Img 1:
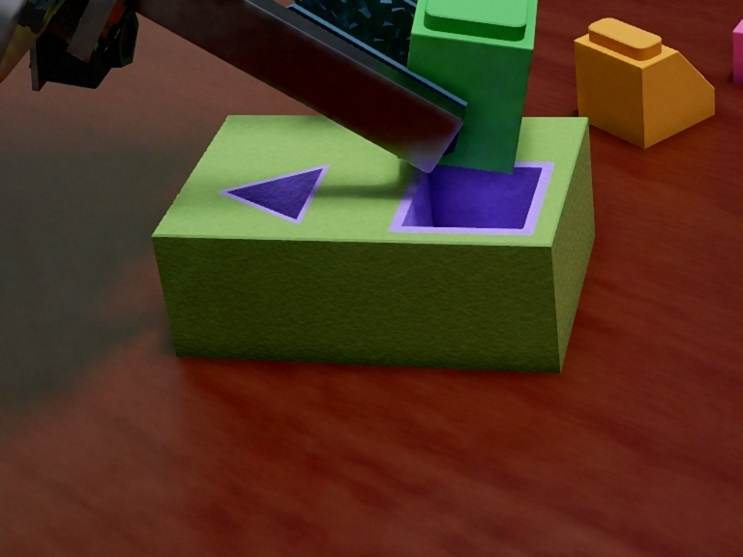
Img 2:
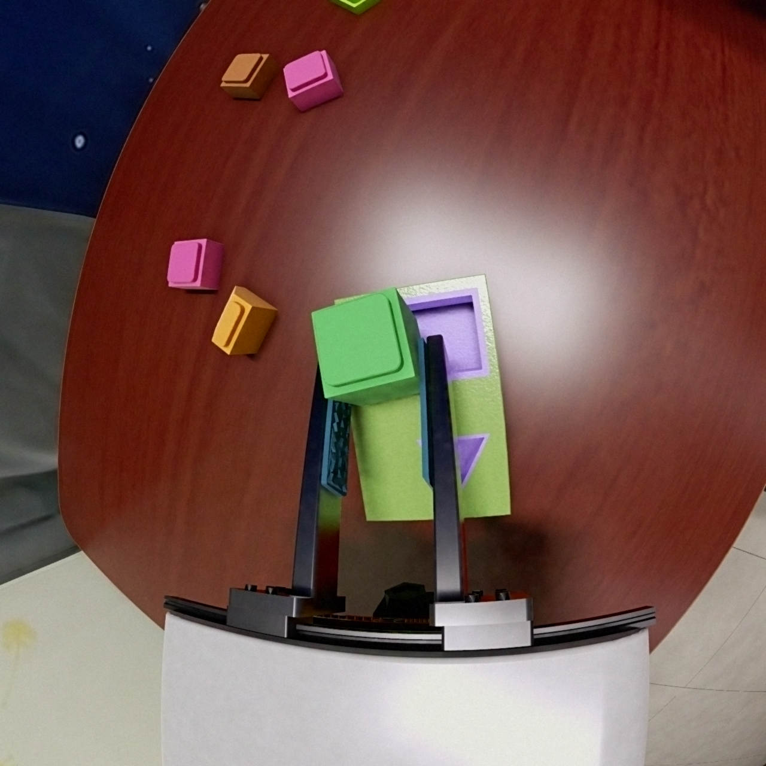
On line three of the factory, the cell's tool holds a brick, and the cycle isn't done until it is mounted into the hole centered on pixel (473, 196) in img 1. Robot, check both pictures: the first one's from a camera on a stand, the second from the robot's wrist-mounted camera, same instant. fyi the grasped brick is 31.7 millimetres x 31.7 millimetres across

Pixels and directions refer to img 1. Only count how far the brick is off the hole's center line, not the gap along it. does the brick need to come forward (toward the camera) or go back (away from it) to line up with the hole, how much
forward, 23.9 mm
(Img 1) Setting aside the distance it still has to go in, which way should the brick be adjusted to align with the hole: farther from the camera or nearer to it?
Nearer
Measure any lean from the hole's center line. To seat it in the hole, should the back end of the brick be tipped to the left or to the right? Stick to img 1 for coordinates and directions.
left
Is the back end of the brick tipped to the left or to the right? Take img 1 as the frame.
right
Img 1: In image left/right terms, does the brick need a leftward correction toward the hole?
No
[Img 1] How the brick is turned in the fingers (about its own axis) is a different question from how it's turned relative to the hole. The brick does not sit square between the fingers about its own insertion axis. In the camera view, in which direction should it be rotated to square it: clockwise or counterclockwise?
Clockwise
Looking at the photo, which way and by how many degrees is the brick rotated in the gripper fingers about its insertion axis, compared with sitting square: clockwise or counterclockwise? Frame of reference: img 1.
counterclockwise, 6°
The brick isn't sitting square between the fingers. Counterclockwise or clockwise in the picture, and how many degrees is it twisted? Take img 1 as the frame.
Counterclockwise, 6°
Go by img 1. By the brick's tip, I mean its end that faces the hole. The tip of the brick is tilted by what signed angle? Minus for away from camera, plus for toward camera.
-4°
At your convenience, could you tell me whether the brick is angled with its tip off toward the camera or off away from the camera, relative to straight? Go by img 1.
Away
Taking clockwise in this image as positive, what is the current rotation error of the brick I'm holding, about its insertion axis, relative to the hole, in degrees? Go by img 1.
-7°
